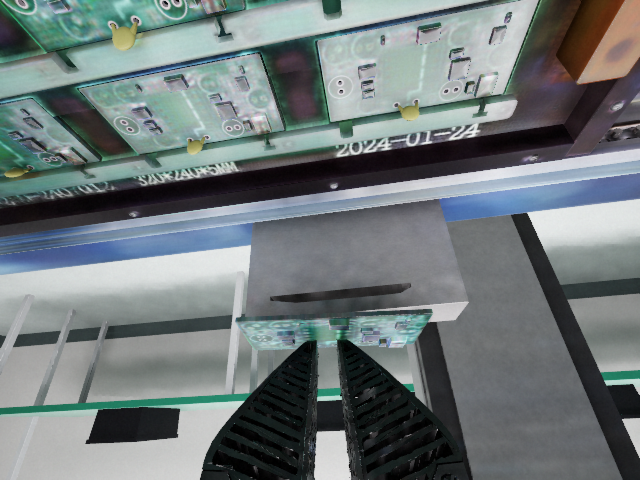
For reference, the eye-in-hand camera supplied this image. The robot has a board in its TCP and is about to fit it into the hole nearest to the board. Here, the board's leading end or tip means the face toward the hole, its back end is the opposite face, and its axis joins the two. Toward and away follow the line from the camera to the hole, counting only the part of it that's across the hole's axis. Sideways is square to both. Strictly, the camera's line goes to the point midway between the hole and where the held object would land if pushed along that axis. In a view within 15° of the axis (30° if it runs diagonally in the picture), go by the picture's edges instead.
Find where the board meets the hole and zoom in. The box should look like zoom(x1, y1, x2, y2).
zoom(110, 130, 460, 480)
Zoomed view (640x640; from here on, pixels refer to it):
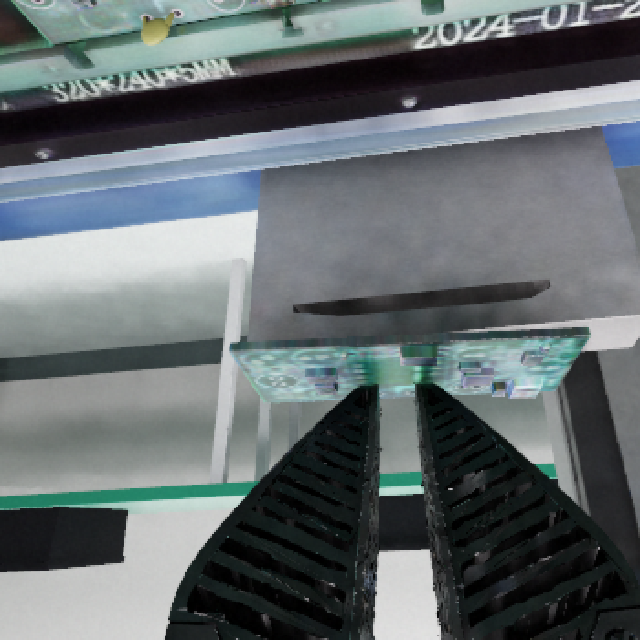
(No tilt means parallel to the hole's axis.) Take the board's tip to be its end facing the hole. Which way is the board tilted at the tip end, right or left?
Left
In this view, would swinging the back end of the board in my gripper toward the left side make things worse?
No
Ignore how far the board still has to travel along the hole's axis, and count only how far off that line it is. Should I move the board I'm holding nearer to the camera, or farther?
I should move it farther.
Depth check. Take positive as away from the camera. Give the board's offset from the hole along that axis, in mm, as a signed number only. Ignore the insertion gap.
-23
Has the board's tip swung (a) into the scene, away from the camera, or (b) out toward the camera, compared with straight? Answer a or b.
b
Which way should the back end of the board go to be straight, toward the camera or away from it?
Toward the camera, by 3°.
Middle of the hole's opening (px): [418, 300]
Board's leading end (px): [409, 397]
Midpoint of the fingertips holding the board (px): [397, 393]
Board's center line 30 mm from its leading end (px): [409, 347]
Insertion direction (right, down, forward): [0.17, 0.49, 0.86]
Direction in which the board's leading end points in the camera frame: [0.04, 0.59, 0.81]
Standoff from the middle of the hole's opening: 7 mm
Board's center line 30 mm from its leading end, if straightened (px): [388, 365]
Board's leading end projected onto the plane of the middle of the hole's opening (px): [413, 403]
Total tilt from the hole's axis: 10°
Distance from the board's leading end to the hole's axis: 25 mm
